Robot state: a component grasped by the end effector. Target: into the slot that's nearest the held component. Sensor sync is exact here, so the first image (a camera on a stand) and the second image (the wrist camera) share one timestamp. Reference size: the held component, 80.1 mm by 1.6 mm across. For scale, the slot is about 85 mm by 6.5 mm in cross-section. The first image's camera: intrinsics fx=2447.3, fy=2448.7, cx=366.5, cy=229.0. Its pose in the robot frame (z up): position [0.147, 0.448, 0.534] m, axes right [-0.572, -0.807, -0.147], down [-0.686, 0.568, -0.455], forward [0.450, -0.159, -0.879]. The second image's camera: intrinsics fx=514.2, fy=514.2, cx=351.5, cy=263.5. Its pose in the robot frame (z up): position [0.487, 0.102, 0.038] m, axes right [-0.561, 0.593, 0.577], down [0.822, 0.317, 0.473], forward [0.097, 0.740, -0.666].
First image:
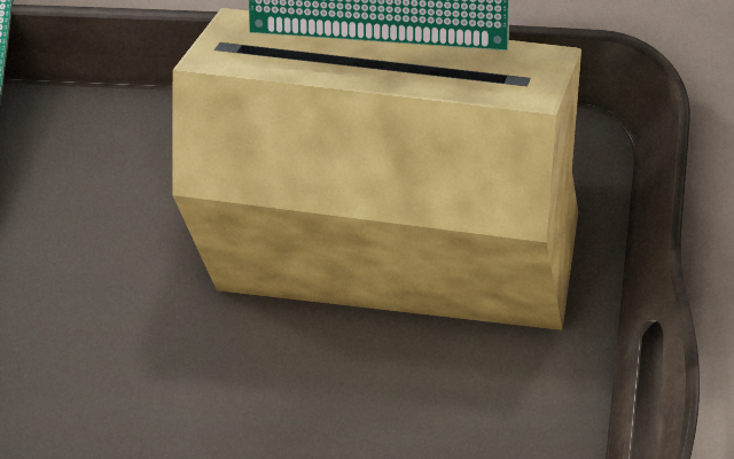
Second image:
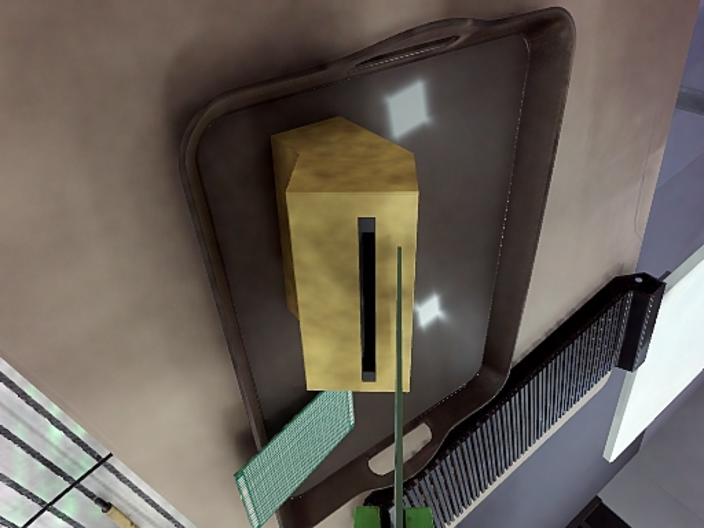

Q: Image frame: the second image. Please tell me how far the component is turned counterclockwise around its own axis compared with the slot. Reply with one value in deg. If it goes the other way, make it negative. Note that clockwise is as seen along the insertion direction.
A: 0

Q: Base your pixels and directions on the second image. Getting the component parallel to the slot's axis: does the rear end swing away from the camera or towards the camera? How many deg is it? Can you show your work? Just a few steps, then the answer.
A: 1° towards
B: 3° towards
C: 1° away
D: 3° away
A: Leading end at (398, 319)
50 mm back along its center line: (397, 409)
If it were straight, that would be at (401, 405)
The difference has a component of 4.0 px away from the camera
At about 1.82 px/mm, that's 4.0 / 1.82 = 2.2 mm
Its rear end leans asin(2.2 / 50) = 3° that way, so its leading end points towards the camera
=> B

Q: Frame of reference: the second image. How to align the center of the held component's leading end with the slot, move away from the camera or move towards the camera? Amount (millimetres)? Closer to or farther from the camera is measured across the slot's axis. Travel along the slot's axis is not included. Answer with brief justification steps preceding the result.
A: The second image: leading end at (398, 319), slot at (367, 308)
The first image: leading end at (377, 40), slot at (371, 64)
Let g be the gap along the axis, d the offset away from the second image's camera, and s the offset to the right in the second image
s ≈ 14.1 mm
In the second image it looks 4.4 mm out along the axis: 0.62 g + 0.78 d - 0.04 s = 4.4
In the first image it looks 7.1 mm out along the axis: 0.93 g + 0.07 d - 0.37 s = 7.1
Solving: g = 13.6 mm, d = -4.4 mm
=> Away, 4.4 mm

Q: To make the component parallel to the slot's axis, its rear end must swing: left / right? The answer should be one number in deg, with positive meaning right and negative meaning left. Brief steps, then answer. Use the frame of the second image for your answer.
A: Leading end at (398, 319)
50 mm back along its center line: (397, 409)
If it were straight, that would be at (401, 405)
The difference has a component of 3.4 px left
At about 2.69 px/mm, that's 3.4 / 2.69 = 1.3 mm
Its rear end leans asin(1.3 / 50) = 1° that way, so its leading end points right
=> 1

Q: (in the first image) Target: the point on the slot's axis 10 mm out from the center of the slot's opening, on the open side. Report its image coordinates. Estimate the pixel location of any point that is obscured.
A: (372, 34)

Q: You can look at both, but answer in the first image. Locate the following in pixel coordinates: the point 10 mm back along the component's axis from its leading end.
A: (377, 9)

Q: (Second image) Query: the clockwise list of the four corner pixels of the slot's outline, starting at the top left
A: (359, 232), (374, 232), (375, 372), (362, 371)

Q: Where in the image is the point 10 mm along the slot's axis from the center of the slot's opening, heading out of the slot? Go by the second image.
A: (367, 322)

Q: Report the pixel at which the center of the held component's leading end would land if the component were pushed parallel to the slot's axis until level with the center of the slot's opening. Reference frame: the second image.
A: (397, 301)

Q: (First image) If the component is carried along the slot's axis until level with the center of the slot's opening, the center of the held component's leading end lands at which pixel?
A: (375, 82)

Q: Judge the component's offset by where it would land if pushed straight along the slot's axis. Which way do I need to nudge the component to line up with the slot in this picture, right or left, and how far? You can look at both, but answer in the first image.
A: Left, 1.7 mm

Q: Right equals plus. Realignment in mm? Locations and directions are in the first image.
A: -1.7 mm

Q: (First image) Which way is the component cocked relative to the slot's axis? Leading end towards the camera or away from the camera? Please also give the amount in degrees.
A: Towards, 2°

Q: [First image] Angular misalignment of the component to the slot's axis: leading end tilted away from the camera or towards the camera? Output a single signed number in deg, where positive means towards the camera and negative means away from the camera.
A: 2

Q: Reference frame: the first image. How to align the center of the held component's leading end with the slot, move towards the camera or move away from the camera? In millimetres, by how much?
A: Away, 14.7 mm

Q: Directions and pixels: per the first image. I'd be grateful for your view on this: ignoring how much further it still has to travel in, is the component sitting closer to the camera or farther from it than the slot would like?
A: closer
